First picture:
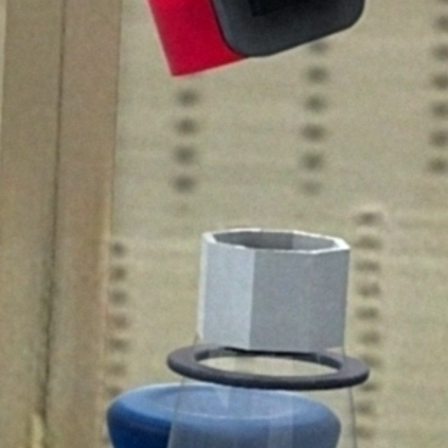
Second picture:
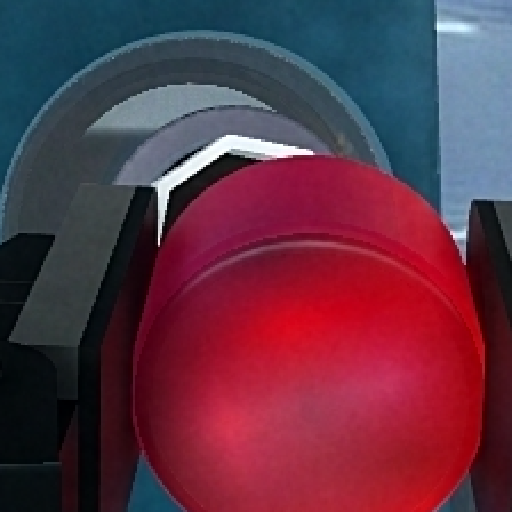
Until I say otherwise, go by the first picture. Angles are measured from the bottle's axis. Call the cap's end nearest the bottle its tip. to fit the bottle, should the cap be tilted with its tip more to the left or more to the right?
left

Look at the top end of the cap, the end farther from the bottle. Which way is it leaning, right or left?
Left

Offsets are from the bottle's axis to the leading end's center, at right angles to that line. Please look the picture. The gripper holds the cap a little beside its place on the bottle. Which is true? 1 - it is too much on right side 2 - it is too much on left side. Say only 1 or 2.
2

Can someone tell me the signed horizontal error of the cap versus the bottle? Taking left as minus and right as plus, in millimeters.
-4.2 mm

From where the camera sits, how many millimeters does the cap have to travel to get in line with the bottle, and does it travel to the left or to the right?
4.2 mm, to the right

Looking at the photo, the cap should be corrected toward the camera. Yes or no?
No

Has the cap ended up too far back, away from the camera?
No
